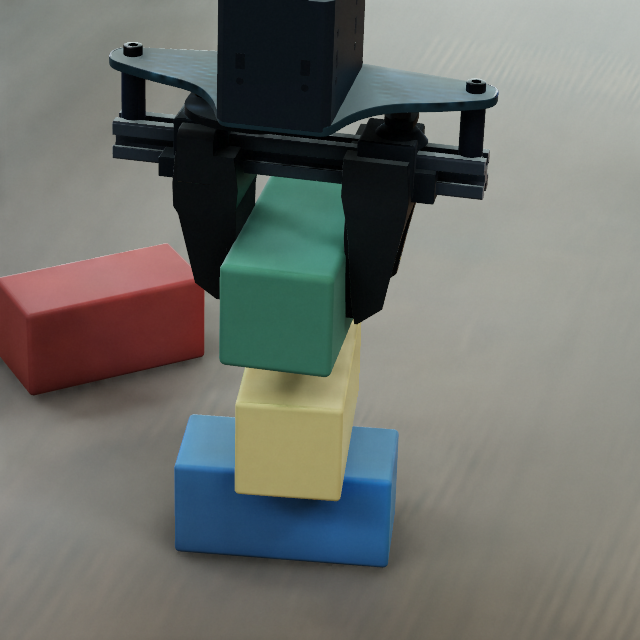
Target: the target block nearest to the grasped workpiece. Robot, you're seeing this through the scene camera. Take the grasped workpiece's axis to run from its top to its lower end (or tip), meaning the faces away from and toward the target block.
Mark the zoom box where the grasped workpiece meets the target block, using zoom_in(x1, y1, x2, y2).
zoom_in(50, 130, 440, 520)
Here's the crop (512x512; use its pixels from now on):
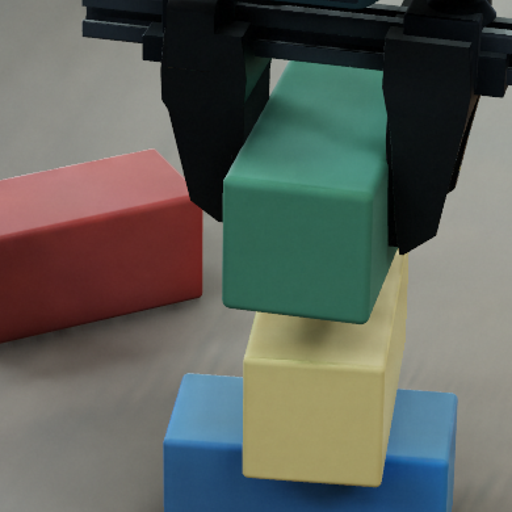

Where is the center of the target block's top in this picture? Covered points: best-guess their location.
(329, 290)

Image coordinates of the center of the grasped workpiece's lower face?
(325, 250)

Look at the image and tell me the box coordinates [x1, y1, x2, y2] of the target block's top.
[241, 217, 411, 369]

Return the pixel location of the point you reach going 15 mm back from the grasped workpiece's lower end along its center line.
(326, 185)

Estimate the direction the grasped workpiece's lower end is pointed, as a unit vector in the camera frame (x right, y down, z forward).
[-0.03, 0.88, 0.47]

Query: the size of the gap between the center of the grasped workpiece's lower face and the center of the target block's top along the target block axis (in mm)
12.7 mm

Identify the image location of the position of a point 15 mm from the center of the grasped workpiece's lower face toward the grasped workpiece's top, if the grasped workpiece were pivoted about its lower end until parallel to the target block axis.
(326, 186)

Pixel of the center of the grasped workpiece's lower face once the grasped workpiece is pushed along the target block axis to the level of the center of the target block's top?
(323, 303)

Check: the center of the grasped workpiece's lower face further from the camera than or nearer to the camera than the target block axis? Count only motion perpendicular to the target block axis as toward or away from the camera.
Nearer

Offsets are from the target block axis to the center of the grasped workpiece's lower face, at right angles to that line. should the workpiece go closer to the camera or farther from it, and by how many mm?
farther from the camera, 5.5 mm

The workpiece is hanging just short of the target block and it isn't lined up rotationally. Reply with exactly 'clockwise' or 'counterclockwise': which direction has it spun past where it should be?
clockwise

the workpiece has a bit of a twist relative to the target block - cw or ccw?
cw

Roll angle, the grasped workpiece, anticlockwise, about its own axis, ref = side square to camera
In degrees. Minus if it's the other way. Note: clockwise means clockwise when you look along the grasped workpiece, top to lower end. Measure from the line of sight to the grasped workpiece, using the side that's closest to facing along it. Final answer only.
-11

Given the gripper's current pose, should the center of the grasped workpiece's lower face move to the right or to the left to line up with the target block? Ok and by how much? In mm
Right, 1.2 mm

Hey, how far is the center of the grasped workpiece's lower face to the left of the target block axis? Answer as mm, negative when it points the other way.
1.2
